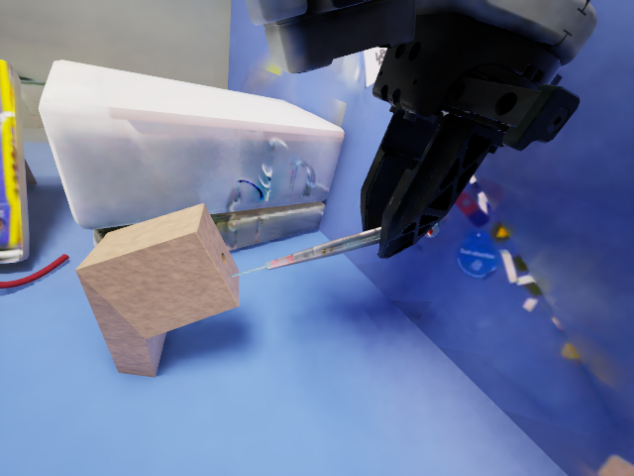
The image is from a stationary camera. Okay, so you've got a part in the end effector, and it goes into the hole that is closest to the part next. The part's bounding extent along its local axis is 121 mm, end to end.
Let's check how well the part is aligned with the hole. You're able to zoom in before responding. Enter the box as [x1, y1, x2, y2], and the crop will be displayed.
[200, 220, 300, 320]
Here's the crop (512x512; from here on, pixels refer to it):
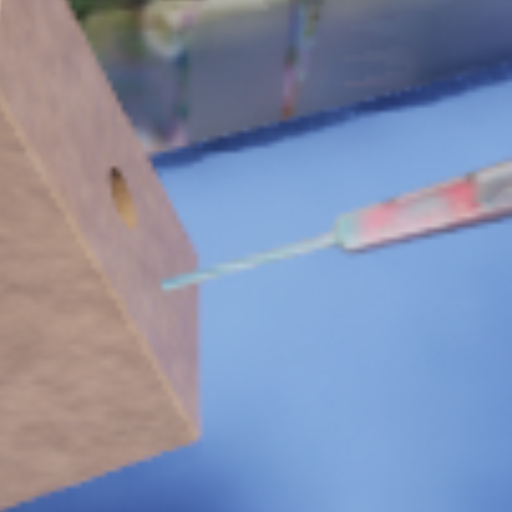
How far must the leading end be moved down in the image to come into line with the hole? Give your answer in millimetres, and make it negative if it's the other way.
-10.1
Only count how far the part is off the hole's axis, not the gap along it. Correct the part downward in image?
No
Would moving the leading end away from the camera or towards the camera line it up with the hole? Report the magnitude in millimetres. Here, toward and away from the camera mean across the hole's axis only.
towards, 0.9 mm
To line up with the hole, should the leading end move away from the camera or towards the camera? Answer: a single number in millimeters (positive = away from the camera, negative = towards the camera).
-0.9
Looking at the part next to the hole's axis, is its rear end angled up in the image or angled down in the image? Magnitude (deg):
down, 3.5°
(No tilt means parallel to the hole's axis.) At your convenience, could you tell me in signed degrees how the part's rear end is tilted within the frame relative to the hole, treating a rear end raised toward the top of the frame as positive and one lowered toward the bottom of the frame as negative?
-3.5°
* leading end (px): (162, 286)
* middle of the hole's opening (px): (122, 197)
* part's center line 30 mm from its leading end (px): (440, 208)
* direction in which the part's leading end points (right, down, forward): [-0.95, 0.26, -0.17]
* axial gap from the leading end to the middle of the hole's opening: 0.8 mm
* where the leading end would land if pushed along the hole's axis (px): (155, 288)
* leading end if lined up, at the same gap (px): (129, 195)
